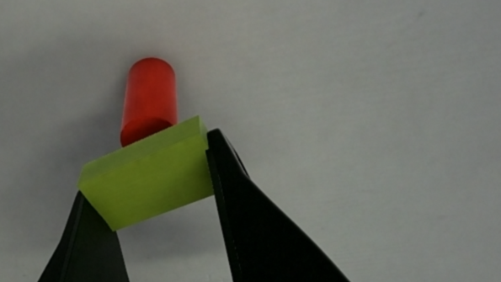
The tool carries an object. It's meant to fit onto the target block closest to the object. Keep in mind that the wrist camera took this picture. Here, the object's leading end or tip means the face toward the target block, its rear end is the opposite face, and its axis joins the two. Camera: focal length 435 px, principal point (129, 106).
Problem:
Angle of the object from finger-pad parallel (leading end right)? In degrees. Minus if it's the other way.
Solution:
0

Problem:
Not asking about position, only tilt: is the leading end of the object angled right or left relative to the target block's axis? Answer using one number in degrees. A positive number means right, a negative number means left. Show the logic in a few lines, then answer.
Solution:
Leading end at (154, 165)
10 mm back along its center line: (152, 181)
If it were straight, that would be at (154, 183)
The difference has a component of 1.5 px left
At about 2.74 px/mm, that's 1.5 / 2.74 = 0.5 mm
Its rear end leans asin(0.5 / 10) = 3° that way, so its leading end points right
So: 3

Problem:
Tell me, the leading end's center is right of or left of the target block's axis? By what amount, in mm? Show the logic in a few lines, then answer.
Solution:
Leading end at (154, 165), target block at (149, 140)
Gap along the axis ≈ 15.8 mm
Pushed straight on, it lands at (155, 139)
Its miss has a component of 5.6 px right
Scale that way ≈ 2.41 px/mm
Offset = 5.6 / 2.41 = 2.3 mm
So: right, 2.3 mm

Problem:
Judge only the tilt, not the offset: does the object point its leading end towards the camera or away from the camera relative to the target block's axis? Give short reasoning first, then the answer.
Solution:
Leading end at (154, 165)
10 mm back along its center line: (152, 181)
If it were straight, that would be at (154, 183)
The difference has a component of 1.8 px towards the camera
At about 1.99 px/mm, that's 1.8 / 1.99 = 0.9 mm
Its rear end leans asin(0.9 / 10) = 5° that way, so its leading end points away from the camera
So: away
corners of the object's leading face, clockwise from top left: (83, 164), (198, 114), (229, 166), (116, 209)
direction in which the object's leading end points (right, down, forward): [0.11, -0.48, 0.87]
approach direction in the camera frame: [0.06, -0.56, 0.83]
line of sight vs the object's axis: 37°
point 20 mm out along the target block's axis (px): (148, 173)
